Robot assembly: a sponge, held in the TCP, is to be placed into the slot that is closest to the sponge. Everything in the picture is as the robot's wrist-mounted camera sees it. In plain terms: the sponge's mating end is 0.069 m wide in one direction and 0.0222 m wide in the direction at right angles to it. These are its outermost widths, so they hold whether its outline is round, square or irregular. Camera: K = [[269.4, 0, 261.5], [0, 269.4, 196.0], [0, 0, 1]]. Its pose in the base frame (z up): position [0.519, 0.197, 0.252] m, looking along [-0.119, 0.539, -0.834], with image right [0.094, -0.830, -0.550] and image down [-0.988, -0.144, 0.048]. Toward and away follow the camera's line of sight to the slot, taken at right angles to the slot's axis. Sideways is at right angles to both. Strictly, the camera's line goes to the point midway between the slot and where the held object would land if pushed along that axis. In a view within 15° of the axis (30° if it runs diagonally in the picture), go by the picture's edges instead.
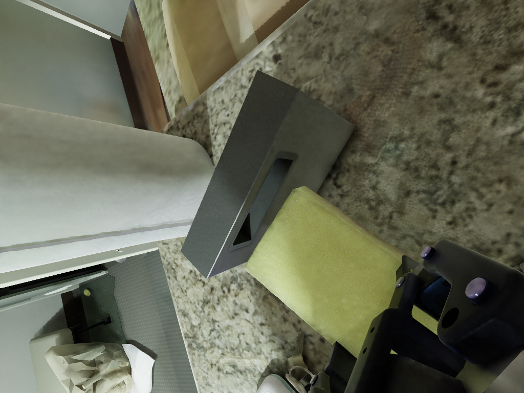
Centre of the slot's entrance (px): (262, 203)
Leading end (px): (272, 226)
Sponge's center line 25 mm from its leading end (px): (301, 249)
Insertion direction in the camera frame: [-0.72, -0.54, 0.44]
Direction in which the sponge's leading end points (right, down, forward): [-0.77, -0.57, 0.30]
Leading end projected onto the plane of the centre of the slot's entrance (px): (256, 214)

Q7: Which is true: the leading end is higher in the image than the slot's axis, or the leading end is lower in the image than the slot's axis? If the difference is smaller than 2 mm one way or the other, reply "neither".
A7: Lower

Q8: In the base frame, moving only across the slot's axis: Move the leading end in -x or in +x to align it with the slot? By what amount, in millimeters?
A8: 8.6 mm +x

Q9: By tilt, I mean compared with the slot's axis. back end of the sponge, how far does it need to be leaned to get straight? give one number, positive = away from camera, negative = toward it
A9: -9°

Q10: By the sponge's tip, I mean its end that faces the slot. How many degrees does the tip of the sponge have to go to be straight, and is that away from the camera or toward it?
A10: 9°, away from the camera

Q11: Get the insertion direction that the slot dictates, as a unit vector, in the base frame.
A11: [0.41, 0.91, 0.00]

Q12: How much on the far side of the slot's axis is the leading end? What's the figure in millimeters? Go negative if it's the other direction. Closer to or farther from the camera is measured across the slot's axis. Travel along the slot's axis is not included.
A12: 4.1

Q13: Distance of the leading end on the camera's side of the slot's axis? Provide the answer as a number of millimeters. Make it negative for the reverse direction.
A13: -4.1

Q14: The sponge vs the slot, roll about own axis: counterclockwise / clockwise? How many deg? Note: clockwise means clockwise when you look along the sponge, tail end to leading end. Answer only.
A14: 0°

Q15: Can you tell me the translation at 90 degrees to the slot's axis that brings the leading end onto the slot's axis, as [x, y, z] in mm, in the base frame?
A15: [8.6, -3.9, 0.2]
